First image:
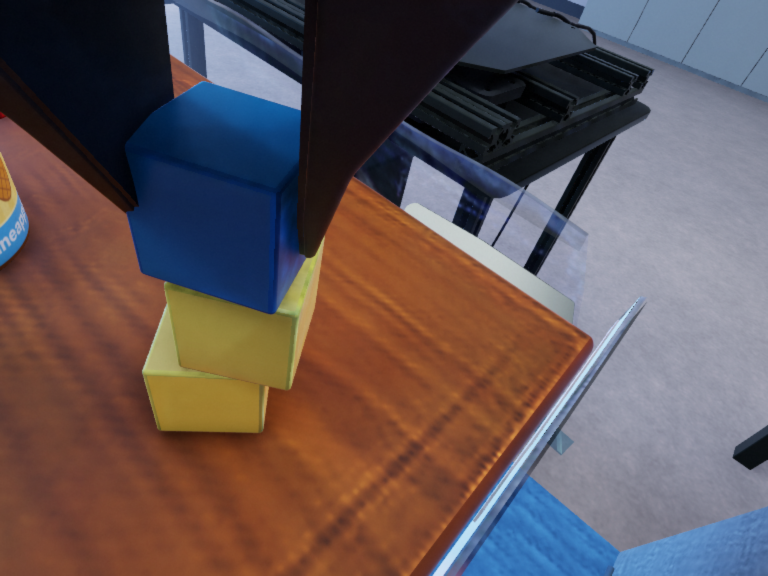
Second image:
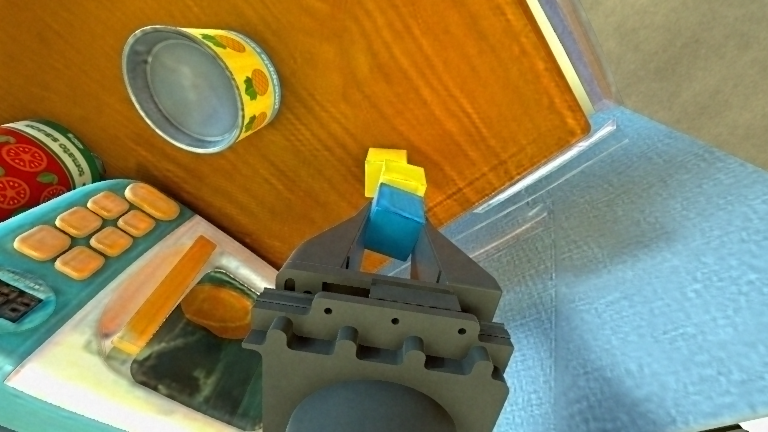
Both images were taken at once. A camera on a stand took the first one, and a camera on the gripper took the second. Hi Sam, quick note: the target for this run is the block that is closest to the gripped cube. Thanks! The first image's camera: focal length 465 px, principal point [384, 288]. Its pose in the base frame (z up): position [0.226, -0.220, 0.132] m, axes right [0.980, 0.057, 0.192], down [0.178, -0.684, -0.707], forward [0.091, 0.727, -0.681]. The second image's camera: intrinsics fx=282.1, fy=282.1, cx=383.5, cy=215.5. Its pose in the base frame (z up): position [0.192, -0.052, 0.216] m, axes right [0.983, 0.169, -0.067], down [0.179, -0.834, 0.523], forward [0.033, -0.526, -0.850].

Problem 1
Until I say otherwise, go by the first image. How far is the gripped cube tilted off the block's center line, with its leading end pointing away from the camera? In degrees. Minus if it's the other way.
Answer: 1
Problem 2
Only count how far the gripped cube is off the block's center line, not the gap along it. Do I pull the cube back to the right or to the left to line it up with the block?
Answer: right
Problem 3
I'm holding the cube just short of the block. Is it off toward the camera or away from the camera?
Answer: It's off toward the camera.
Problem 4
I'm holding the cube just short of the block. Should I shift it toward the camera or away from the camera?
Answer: I should shift it away from the camera.
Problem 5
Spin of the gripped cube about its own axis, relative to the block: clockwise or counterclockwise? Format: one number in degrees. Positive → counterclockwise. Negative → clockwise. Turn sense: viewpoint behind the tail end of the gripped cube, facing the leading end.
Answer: -8
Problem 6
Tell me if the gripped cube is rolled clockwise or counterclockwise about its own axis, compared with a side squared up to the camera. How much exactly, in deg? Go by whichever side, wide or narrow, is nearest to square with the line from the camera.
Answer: 27° clockwise
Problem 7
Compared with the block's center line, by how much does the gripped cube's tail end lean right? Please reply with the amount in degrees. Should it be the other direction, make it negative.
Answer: 0
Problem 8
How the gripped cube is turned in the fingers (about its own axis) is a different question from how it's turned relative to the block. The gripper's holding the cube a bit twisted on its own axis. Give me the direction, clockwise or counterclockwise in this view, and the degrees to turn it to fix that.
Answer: Counterclockwise, 12°
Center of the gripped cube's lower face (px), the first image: [239, 251]
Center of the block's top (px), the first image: [252, 254]
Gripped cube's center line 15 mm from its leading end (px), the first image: [237, 195]
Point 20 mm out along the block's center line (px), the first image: [252, 180]
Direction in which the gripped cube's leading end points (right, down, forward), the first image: [-0.19, 0.70, 0.69]
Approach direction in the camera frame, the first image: [-0.19, 0.71, 0.68]
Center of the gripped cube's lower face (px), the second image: [394, 208]
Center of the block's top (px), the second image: [398, 202]
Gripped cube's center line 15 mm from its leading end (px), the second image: [392, 221]
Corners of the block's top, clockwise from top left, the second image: [380, 174], [427, 185], [413, 226], [371, 217]
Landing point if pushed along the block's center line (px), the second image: [394, 205]
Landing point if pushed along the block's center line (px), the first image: [240, 262]
